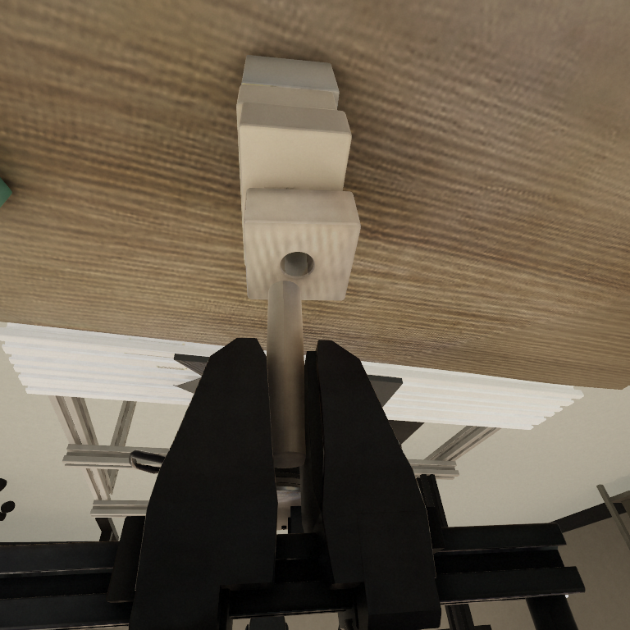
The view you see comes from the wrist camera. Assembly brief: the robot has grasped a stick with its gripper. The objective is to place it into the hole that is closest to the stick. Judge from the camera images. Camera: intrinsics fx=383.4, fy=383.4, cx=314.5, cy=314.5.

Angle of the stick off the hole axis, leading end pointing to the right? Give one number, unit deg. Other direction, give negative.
0

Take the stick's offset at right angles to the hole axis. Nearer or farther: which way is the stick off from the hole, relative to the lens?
Farther
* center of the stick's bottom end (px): (284, 291)
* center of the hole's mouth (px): (297, 266)
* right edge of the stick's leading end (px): (300, 291)
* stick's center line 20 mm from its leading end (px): (285, 349)
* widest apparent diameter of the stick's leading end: 33 px
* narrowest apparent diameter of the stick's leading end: 22 px
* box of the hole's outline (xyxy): [280, 253, 314, 278]
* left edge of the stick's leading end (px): (268, 292)
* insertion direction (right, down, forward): [-0.06, -0.75, 0.65]
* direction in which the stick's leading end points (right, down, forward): [-0.06, -0.76, 0.65]

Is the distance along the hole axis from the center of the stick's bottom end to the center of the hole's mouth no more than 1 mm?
no
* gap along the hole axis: 5 mm
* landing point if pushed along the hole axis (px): (284, 279)
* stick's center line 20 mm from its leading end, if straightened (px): (285, 348)
